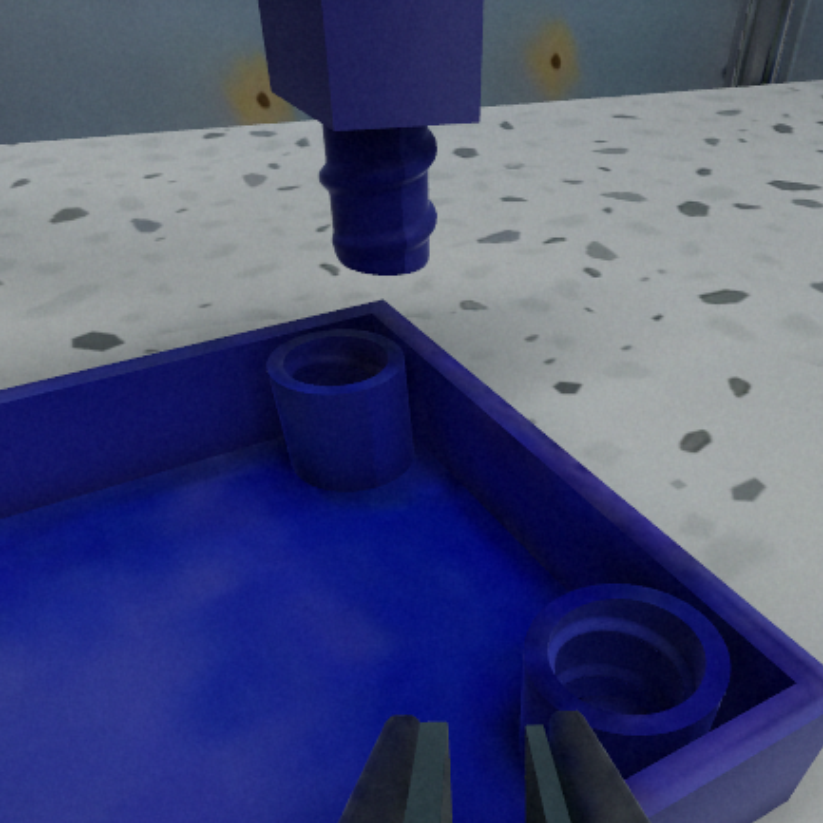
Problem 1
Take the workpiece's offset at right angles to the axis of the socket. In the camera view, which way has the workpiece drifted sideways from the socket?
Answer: To the right
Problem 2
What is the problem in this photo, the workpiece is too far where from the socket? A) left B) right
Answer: B
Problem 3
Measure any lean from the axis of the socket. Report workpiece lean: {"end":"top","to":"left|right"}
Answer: {"end":"top","to":"right"}
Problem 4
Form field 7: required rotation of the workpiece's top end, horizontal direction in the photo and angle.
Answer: Left, 4°
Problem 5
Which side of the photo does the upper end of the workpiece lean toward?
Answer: The right.
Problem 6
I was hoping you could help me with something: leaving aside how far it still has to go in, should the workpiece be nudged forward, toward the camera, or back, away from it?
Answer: forward
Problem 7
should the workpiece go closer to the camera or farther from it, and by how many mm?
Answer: closer to the camera, 2.5 mm
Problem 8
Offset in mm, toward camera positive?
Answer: -2.5 mm
